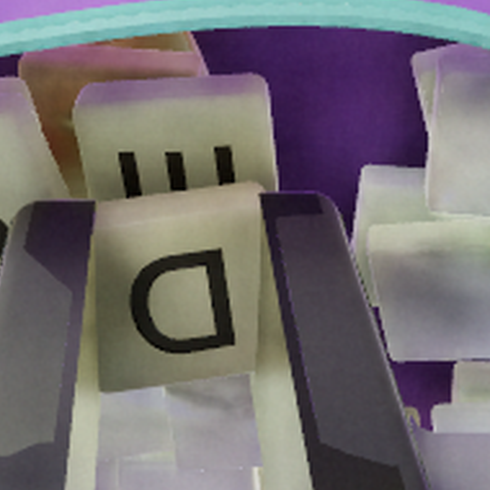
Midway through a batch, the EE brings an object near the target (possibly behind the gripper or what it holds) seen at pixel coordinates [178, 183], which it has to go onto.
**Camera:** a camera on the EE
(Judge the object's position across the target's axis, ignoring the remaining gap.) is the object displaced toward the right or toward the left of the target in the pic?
toward the right

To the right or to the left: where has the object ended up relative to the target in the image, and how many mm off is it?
To the right, 1 mm

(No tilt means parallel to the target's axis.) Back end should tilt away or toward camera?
away

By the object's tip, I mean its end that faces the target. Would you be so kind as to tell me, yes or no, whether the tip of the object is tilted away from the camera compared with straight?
Yes

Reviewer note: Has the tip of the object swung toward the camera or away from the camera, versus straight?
The tip has swung 6° away from the camera.

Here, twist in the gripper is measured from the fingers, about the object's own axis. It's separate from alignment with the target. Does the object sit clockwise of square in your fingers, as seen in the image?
No

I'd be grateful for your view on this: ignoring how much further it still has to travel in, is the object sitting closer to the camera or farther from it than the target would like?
farther

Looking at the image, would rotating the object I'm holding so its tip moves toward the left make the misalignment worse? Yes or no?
Yes
